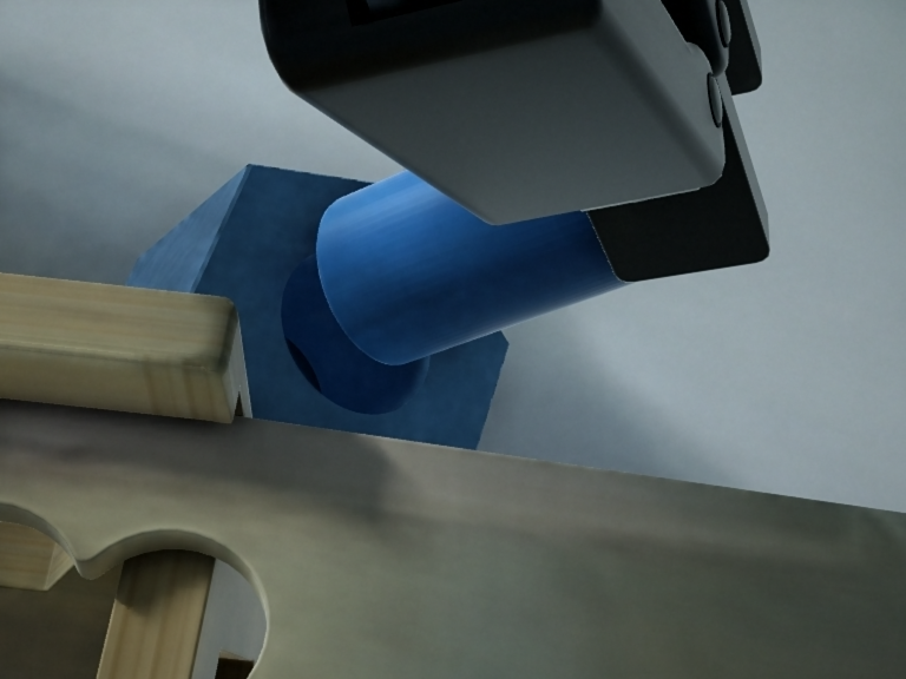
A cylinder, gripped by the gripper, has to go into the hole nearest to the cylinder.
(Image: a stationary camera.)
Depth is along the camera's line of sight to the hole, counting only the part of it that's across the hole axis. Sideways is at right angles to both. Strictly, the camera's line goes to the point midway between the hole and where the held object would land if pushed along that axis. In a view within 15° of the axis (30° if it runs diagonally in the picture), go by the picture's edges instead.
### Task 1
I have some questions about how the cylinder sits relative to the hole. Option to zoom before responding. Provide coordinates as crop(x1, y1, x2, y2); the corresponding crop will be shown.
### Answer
crop(150, 110, 620, 580)
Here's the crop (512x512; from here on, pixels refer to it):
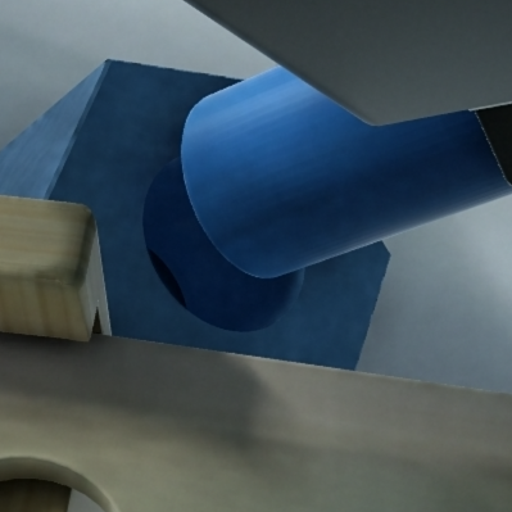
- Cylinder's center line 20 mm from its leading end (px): [349, 145]
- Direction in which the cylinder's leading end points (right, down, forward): [-0.82, 0.29, 0.50]
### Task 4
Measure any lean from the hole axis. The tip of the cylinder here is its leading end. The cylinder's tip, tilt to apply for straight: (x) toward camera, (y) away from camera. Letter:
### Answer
y
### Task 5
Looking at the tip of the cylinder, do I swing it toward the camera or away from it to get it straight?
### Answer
Away
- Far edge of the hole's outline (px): [285, 200]
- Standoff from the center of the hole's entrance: 8 mm
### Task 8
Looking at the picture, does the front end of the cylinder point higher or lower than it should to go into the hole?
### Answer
higher
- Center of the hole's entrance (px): [226, 240]
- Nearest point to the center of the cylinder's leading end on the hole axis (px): [256, 220]
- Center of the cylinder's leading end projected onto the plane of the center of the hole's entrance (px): [208, 208]
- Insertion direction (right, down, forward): [-0.59, 0.34, 0.73]
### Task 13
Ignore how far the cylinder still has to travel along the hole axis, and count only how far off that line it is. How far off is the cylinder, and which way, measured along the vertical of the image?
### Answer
6 mm toward the top
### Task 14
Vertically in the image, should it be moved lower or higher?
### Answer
Lower
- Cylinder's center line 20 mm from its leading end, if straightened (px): [316, 135]
